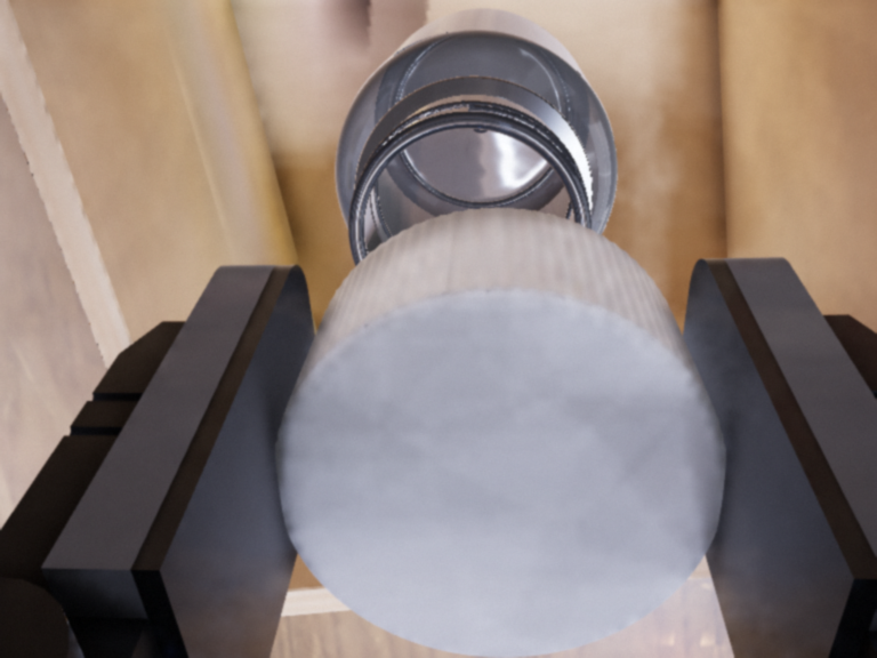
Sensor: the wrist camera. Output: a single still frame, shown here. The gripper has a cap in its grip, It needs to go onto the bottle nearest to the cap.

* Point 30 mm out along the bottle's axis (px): [457, 333]
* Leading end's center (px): [495, 382]
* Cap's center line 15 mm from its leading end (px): [496, 472]

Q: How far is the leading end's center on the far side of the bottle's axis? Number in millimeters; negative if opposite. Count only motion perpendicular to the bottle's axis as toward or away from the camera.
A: +4.1

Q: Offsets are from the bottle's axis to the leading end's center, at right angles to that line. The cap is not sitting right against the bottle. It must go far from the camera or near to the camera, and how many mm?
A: Near to the camera, by 4.1 mm.
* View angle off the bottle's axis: 18.8°
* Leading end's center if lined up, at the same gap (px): [456, 343]
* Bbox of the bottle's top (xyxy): [345, 112, 591, 348]

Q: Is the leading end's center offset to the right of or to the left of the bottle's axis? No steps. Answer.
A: Right
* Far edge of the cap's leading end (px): [485, 527]
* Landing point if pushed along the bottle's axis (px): [497, 267]
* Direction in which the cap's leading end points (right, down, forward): [0.06, -0.45, 0.89]

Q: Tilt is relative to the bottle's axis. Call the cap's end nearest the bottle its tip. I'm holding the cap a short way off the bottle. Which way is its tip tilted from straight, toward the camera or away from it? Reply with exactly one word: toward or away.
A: toward
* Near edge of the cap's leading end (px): [508, 206]
